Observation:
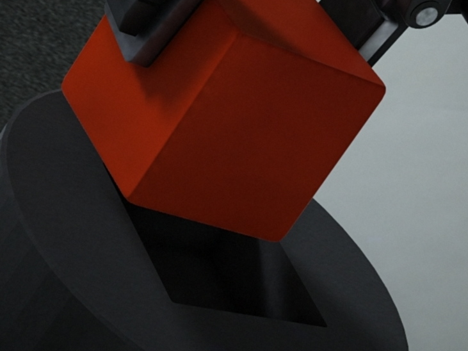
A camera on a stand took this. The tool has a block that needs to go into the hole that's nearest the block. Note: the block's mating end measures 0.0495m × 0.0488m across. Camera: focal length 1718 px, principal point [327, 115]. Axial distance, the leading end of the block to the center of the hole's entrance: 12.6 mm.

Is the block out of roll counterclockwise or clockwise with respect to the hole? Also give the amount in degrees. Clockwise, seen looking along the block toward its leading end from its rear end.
clockwise, 1 degree
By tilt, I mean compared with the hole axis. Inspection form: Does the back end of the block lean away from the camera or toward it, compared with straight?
The back end leans 5° away from the camera.
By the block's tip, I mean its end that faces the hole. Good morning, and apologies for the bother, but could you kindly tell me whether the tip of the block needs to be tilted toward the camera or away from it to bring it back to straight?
Away
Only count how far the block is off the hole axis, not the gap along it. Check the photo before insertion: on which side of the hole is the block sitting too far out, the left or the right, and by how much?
The left, 21.5 mm
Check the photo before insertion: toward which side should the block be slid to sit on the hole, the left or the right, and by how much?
The right, 21.5 mm
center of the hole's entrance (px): [215, 244]
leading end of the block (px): [168, 165]
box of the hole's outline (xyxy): [101, 161, 328, 327]
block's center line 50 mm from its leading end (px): [275, 8]
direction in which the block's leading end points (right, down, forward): [-0.55, 0.78, 0.30]
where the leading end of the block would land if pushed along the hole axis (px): [143, 201]
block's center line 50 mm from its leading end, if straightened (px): [276, 15]
